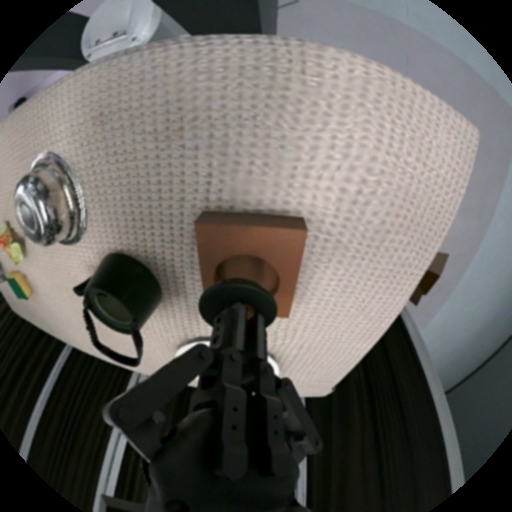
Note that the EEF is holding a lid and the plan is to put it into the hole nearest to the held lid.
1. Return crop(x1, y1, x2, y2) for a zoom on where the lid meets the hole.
crop(160, 190, 310, 340)
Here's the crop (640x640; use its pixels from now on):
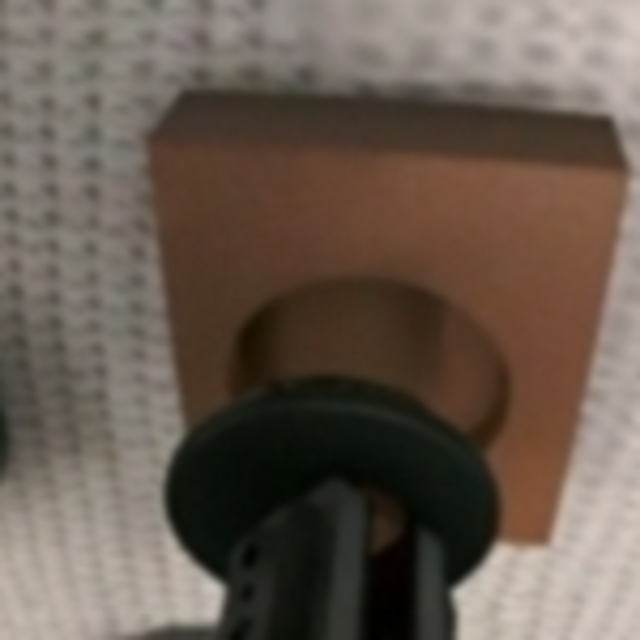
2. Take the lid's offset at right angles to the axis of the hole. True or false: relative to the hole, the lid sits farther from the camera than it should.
False
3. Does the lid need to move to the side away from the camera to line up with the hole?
Yes
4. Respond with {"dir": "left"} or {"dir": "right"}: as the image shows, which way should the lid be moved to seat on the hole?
{"dir": "right"}
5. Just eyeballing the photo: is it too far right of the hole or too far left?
It's too far left.
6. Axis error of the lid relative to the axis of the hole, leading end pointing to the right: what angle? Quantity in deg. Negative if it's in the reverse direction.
-3
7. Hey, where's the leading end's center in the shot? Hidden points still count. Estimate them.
(335, 473)
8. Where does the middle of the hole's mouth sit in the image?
(367, 394)
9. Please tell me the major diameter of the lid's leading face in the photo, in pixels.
261 px
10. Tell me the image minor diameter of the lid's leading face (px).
177 px
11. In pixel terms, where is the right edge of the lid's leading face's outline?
(463, 487)
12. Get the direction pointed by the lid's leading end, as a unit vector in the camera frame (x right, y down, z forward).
[0.00, -0.57, 0.82]
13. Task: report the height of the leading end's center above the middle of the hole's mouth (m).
0.0290 m
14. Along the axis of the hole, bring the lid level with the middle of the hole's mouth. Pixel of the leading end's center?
(352, 371)
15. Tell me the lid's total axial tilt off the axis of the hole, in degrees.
4 deg
